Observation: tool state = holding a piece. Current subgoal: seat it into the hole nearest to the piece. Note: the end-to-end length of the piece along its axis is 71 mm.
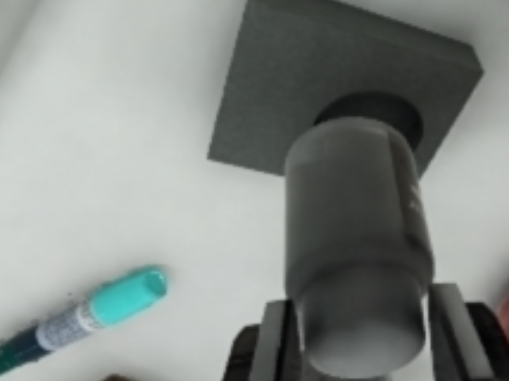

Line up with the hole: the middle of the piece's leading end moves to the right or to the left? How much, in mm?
8 mm right
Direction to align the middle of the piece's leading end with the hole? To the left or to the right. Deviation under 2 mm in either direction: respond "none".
right
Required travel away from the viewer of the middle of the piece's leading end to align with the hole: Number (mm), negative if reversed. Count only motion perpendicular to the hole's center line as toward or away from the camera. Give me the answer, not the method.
11
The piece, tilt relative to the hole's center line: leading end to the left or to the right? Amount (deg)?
1° left
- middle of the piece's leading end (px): (348, 162)
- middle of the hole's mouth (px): (367, 135)
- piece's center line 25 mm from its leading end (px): (353, 214)
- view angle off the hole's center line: 39°
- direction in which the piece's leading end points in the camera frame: [-0.08, -0.65, 0.75]
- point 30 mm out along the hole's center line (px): (373, 186)
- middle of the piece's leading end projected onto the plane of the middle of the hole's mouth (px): (345, 115)
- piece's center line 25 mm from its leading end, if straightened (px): (352, 214)
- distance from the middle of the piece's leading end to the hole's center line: 13 mm
